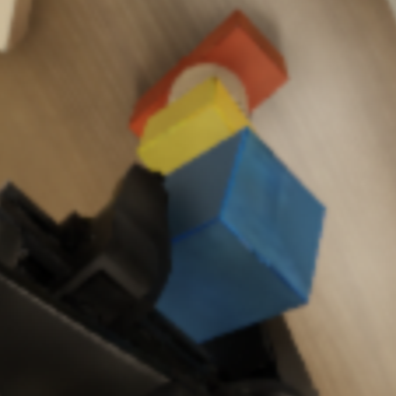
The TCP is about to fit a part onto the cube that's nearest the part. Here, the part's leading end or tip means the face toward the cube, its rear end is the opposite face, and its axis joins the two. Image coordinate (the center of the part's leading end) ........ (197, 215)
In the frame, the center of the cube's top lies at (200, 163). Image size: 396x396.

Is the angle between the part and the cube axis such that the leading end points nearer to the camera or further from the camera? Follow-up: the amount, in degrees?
nearer, 18°
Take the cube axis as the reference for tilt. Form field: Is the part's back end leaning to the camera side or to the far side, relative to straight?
The back end leans 18° to the far side.
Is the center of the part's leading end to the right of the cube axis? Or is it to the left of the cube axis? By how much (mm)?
right, 1 mm
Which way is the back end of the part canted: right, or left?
It's canted left.
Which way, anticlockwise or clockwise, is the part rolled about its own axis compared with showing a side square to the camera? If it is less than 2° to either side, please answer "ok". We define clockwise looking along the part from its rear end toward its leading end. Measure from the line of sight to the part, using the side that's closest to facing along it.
clockwise
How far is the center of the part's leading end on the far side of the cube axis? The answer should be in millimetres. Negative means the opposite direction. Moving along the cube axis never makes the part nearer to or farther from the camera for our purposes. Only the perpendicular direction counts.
-3
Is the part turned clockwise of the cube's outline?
No.
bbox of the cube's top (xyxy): [133, 100, 266, 222]
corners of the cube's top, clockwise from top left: (133, 152), (211, 100), (266, 174), (189, 222)
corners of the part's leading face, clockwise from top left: (85, 220), (247, 124), (327, 208), (158, 285)
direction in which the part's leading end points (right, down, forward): [0.33, -0.60, 0.73]
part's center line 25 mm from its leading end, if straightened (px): (191, 267)
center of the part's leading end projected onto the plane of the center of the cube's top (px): (204, 156)
